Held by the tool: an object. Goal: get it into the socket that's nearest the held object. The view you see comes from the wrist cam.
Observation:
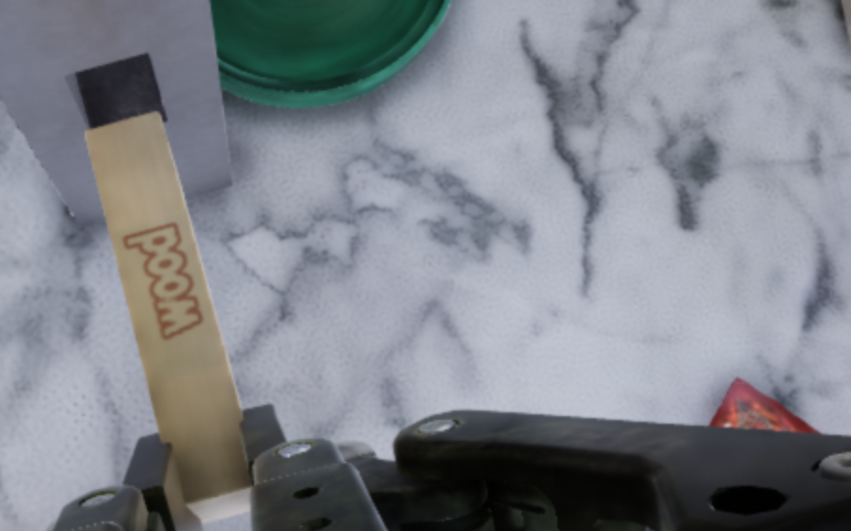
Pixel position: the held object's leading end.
(134, 155)
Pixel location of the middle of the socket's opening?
(119, 100)
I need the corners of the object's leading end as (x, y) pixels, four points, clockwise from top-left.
(83, 129), (158, 108), (179, 177), (113, 196)
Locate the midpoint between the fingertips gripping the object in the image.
(219, 472)
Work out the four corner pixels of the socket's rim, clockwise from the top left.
(63, 75), (149, 52), (167, 121), (93, 141)
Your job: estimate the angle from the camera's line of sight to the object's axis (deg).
57°
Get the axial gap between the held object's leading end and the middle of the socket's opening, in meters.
0.0138 m
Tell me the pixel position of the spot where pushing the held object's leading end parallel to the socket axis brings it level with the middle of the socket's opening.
(117, 93)
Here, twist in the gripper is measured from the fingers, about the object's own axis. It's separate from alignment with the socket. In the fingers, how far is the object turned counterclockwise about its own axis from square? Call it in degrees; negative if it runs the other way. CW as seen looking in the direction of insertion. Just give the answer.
0
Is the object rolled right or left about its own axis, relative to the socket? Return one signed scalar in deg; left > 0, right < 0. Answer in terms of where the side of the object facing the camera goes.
1
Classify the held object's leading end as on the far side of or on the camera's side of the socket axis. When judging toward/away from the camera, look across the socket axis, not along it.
Camera's side
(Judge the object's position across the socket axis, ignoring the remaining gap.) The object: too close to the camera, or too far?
Too close
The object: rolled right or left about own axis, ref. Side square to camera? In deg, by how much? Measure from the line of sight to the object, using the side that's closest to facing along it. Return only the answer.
Left, 3°
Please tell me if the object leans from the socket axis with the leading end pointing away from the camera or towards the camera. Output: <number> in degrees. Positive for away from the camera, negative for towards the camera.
6
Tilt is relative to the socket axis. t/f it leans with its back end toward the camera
true
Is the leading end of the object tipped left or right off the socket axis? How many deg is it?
Right, 1°
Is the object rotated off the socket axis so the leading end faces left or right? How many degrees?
Right, 1°
